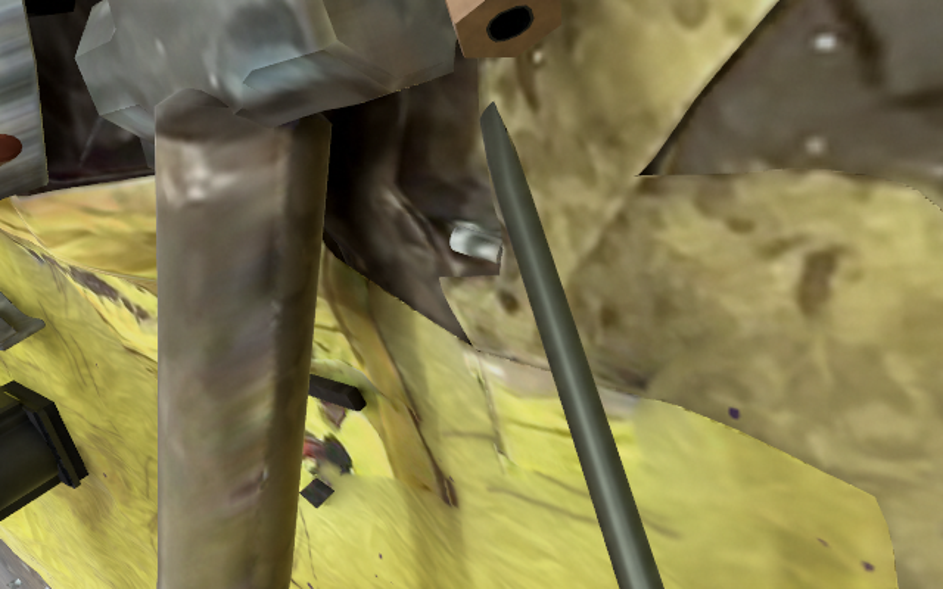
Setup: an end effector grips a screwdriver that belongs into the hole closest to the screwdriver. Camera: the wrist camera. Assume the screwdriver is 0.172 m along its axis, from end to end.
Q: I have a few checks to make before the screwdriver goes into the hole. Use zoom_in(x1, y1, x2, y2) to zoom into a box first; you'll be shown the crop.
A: zoom_in(270, 0, 680, 410)
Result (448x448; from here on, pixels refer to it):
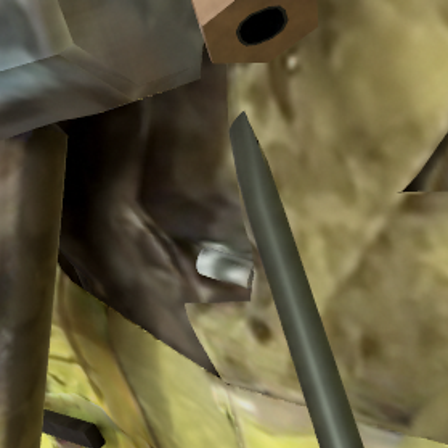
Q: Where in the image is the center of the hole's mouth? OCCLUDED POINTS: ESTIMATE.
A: (262, 26)
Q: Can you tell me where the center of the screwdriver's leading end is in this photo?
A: (236, 121)
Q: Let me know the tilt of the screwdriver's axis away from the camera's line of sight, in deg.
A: 53
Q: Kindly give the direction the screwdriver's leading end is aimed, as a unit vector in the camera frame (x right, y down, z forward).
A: [-0.25, -0.88, 0.40]
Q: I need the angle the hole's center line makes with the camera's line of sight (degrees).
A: 56
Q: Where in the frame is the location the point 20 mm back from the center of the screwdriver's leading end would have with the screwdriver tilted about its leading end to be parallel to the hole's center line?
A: (281, 256)
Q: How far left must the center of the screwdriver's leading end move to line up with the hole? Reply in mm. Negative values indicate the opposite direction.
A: -7
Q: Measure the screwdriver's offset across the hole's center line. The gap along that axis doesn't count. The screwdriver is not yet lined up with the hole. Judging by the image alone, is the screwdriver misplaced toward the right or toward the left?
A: Toward the left
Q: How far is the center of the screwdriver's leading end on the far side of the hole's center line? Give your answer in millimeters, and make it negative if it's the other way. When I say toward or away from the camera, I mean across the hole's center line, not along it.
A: 9
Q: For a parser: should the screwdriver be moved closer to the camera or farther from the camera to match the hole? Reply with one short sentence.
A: It should be moved closer to the camera.
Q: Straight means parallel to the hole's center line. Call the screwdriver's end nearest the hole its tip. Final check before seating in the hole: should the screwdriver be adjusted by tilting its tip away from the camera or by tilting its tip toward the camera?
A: It should be adjusted by tilting its tip 8° toward the camera.
